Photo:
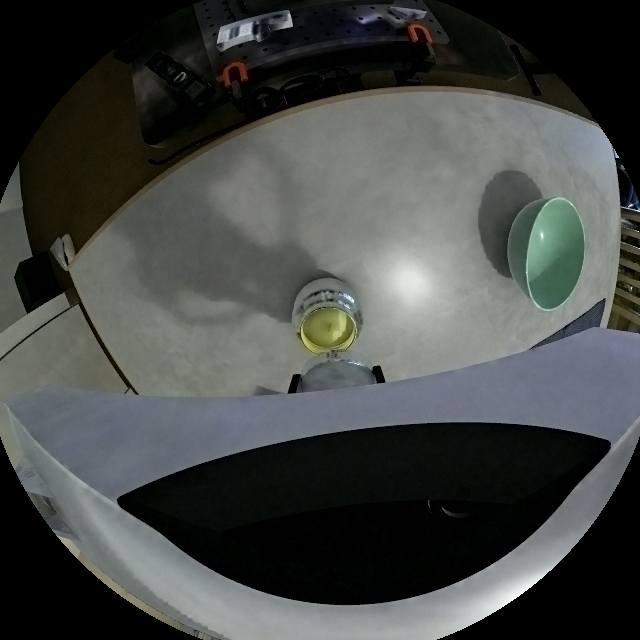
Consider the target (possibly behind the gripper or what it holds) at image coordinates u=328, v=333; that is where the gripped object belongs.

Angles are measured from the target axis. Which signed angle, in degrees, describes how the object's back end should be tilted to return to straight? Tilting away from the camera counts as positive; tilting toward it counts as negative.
-11°

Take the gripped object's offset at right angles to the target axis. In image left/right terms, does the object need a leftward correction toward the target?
Yes

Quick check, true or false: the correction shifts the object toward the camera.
True
